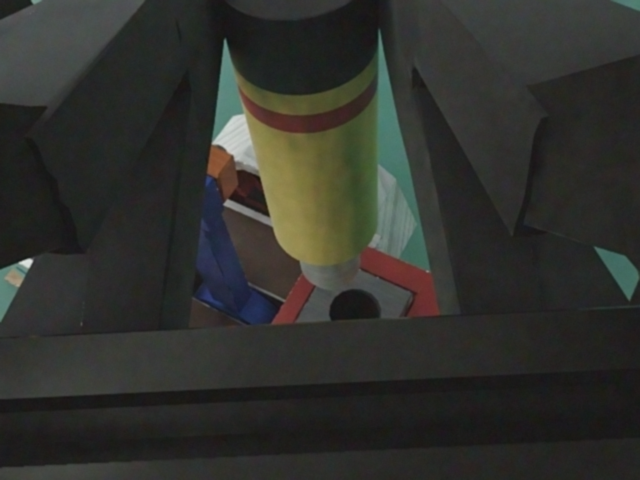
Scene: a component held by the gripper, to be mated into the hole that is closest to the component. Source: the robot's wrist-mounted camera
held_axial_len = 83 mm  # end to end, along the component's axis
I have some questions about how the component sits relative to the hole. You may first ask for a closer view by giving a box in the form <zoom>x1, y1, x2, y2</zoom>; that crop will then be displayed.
<zoom>190, 140, 520, 470</zoom>
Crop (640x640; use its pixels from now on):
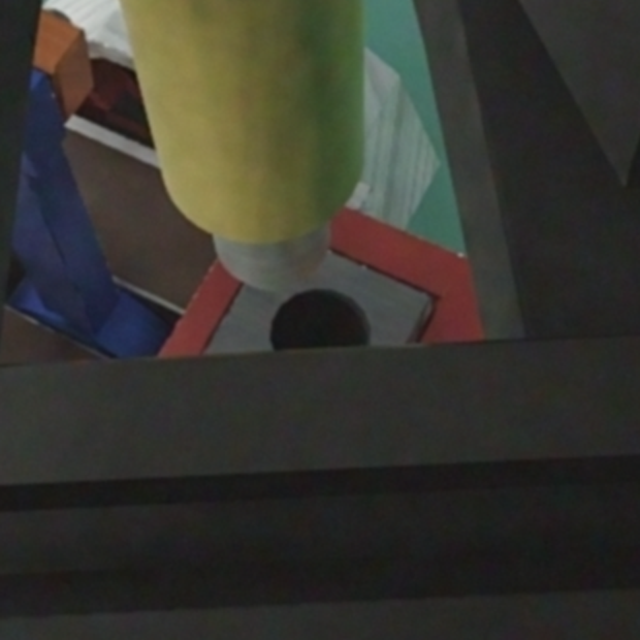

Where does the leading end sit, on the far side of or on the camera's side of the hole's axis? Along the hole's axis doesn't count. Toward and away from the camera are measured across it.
camera's side

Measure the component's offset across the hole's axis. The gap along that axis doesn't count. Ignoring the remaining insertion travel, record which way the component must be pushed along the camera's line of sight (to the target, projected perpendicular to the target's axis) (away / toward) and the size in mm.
Away, 2.8 mm

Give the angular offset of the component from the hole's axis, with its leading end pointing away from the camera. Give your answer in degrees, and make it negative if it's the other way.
-1

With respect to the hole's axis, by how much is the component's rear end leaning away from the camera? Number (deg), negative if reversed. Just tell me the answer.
1

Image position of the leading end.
[274, 248]

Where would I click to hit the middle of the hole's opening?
[320, 333]

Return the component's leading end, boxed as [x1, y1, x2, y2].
[222, 203, 325, 294]

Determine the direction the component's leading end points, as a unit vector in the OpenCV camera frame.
[0.07, 0.51, 0.85]

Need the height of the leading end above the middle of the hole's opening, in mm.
33.1

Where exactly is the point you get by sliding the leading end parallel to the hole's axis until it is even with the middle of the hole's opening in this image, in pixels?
[286, 354]

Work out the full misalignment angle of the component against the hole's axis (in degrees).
1
